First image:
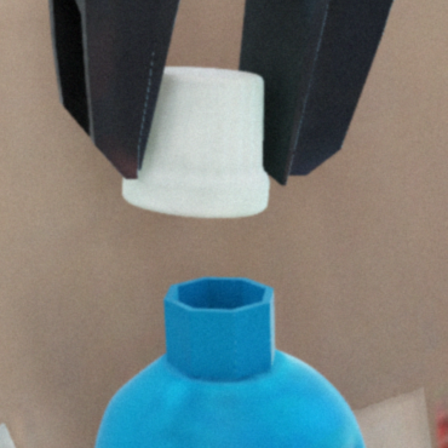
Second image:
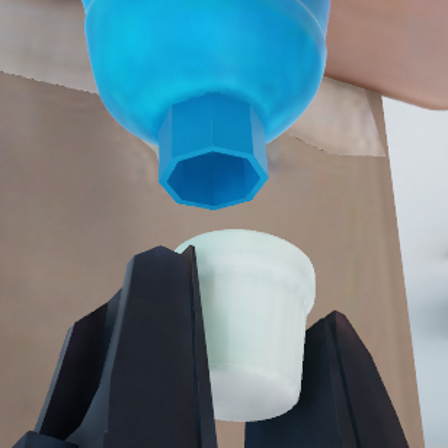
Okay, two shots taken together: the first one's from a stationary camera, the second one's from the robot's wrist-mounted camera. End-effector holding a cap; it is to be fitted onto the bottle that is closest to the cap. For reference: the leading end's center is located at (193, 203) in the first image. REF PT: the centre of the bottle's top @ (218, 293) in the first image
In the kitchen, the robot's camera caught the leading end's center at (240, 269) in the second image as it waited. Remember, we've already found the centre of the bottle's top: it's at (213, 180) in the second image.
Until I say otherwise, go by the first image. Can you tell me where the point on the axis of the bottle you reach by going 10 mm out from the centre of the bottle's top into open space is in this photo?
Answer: (216, 242)
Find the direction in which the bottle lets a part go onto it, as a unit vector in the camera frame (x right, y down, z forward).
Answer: [0.09, 0.97, 0.23]
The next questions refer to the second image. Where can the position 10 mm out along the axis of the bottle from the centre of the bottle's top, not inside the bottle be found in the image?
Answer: (215, 224)
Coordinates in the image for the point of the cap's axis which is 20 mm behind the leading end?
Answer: (234, 375)
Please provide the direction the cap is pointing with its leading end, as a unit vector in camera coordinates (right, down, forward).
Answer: [0.08, -0.77, 0.63]
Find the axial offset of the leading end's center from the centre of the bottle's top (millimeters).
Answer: 18.3 mm
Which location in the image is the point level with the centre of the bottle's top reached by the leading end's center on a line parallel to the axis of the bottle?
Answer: (235, 185)
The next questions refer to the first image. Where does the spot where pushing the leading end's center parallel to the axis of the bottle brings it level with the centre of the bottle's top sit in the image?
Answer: (197, 298)
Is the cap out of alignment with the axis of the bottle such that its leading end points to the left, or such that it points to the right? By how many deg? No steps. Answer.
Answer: left, 6.7 deg
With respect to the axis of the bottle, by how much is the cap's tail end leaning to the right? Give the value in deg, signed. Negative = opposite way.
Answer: 6.7
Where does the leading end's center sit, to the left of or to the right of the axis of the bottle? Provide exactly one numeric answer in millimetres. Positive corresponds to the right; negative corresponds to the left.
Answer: -3.9
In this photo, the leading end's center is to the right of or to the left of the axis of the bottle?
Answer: left
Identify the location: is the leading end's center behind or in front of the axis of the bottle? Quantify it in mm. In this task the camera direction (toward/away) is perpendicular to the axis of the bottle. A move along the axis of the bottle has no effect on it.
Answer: in front, 2.4 mm
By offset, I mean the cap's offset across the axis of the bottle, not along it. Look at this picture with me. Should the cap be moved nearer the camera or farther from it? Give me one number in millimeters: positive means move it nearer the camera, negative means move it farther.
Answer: -2.4 mm
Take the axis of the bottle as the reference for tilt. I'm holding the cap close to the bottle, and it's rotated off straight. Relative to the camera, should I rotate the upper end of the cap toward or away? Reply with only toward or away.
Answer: toward
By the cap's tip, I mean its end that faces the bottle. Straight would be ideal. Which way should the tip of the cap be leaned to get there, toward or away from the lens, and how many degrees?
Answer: Away from the lens, 2.7°
